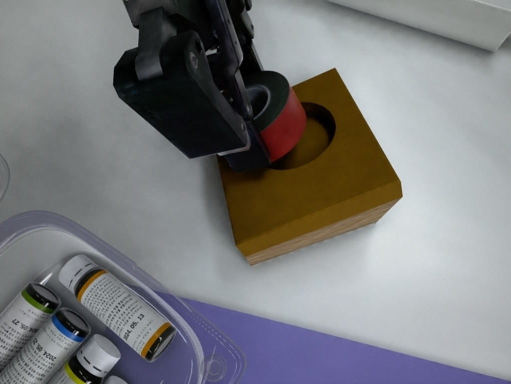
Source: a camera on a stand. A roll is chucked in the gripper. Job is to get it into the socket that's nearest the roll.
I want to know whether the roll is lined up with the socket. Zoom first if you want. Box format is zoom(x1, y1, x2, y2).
zoom(180, 30, 390, 240)
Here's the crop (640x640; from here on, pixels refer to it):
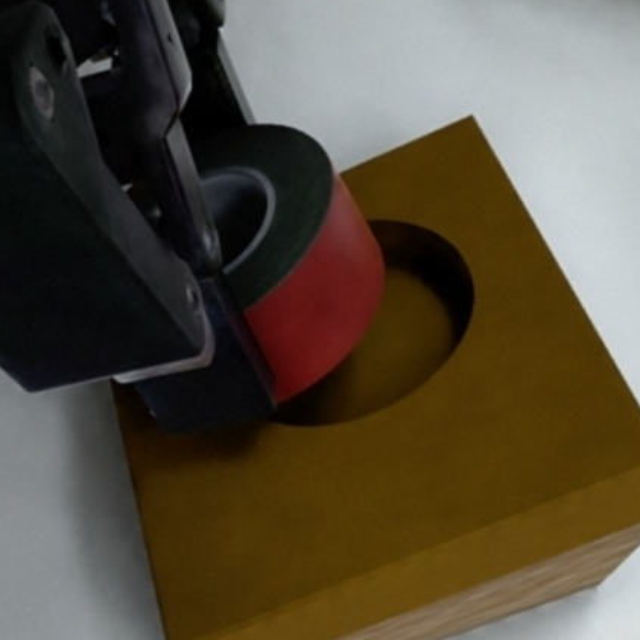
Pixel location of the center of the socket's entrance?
(339,317)
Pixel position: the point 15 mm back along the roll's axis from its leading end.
(228,261)
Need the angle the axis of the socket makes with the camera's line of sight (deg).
44 deg
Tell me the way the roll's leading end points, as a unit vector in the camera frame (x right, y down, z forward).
[0.45, 0.51, 0.73]
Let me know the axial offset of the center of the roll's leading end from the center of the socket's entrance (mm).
6 mm
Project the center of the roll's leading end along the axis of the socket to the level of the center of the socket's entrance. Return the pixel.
(271,328)
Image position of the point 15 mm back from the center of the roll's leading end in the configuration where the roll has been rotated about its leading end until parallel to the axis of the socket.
(236,259)
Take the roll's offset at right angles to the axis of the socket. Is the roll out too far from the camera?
Yes
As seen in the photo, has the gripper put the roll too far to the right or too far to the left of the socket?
It has put it too far to the left.
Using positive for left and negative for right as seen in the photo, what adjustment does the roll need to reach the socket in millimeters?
-13 mm
